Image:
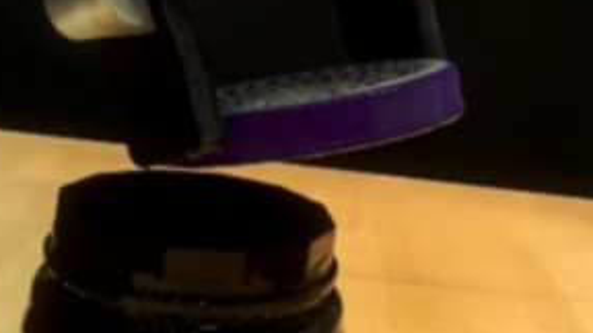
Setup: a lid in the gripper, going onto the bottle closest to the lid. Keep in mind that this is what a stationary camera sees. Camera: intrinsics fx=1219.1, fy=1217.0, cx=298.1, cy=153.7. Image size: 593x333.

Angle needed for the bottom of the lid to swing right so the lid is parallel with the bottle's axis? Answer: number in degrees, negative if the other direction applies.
-15.2
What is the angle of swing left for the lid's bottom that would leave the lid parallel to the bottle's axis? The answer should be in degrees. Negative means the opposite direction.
15.2
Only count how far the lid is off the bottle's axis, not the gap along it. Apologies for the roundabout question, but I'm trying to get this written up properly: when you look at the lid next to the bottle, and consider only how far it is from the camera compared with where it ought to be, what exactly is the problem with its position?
It's too close to the camera
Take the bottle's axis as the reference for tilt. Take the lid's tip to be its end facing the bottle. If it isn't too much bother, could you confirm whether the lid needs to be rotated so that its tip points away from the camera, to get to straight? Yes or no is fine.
Yes
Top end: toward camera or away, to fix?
toward
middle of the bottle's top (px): [196, 206]
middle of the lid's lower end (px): [305, 132]
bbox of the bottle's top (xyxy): [56, 169, 336, 251]
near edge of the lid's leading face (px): [306, 157]
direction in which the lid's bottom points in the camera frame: [0.16, 0.98, 0.15]
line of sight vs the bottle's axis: 73.5°
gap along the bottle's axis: 19.5 mm
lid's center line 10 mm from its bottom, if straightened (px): [310, 85]
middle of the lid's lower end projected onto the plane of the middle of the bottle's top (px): [295, 221]
